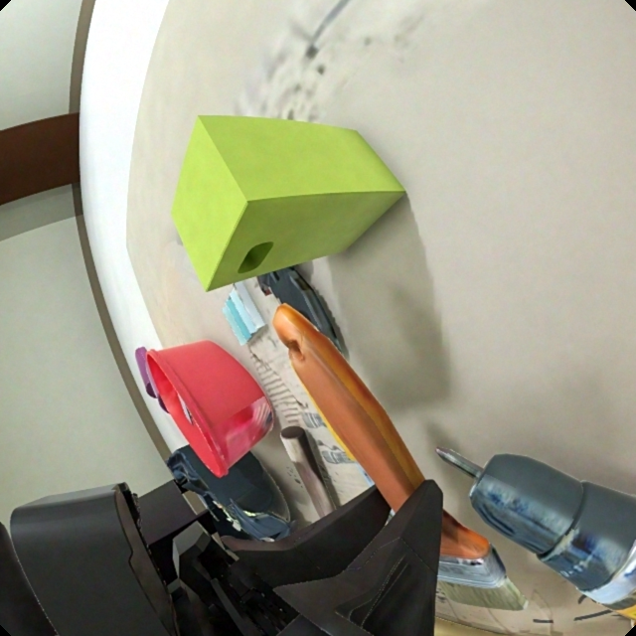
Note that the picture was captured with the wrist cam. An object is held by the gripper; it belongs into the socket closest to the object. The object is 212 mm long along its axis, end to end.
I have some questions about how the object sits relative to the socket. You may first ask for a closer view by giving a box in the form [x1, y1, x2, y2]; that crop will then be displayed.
[100, 70, 490, 460]
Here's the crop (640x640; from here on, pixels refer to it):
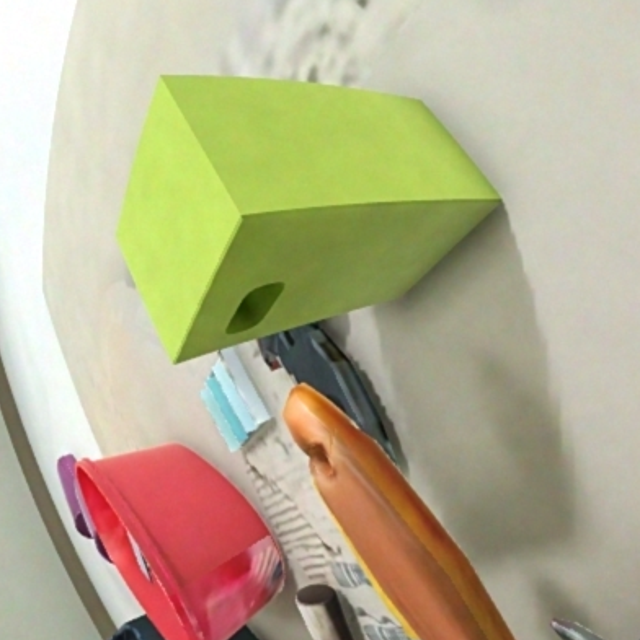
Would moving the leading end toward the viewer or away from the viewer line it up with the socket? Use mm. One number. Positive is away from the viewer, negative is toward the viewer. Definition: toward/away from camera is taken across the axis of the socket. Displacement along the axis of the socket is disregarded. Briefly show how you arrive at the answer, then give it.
Leading end at (294, 388), socket at (254, 309)
Gap along the axis ≈ 25.2 mm
Pushed straight in, it lands at (246, 302)
Its miss has a component of 9.1 px toward the viewer
Scale that way ≈ 1.5 px/mm
Offset = 9.1 / 1.5 = 6.1 mm
So: 6.1
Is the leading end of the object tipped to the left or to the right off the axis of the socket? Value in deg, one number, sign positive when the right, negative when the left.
-4
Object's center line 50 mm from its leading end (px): (410, 562)
